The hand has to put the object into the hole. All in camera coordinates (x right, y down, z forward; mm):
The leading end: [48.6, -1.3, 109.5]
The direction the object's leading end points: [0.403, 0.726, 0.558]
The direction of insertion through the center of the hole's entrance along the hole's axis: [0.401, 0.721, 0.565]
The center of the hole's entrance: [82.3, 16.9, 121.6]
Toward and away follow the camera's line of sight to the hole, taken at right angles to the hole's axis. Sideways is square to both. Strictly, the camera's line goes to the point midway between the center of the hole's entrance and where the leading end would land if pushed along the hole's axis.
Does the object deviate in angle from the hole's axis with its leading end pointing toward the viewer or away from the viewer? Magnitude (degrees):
0°
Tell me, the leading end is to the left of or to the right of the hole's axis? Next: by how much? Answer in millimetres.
Left, 21.6 mm
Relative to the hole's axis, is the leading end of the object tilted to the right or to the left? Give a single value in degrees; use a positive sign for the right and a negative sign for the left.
0
